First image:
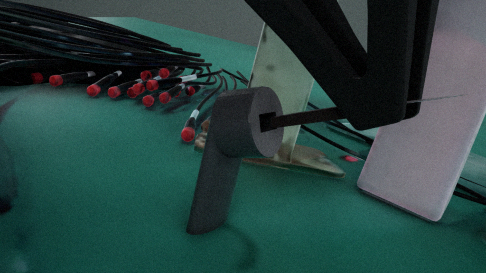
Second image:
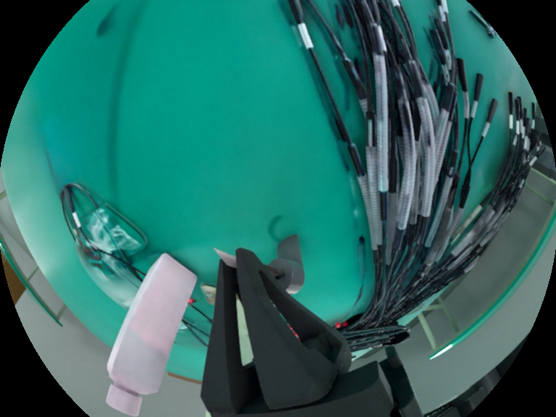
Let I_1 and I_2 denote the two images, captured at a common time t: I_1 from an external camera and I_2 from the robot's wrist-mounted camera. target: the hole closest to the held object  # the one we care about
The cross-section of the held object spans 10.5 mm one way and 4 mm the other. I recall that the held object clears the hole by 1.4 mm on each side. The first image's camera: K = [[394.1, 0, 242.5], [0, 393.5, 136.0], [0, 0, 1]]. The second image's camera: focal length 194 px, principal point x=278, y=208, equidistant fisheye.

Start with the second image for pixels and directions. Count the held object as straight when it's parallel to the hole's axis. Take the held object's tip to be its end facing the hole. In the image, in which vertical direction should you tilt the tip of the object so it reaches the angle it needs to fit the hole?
Up
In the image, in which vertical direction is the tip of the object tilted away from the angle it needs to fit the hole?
Down
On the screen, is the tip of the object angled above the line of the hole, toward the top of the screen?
No
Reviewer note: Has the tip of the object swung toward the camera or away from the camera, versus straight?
The tip has swung 11° away from the camera.
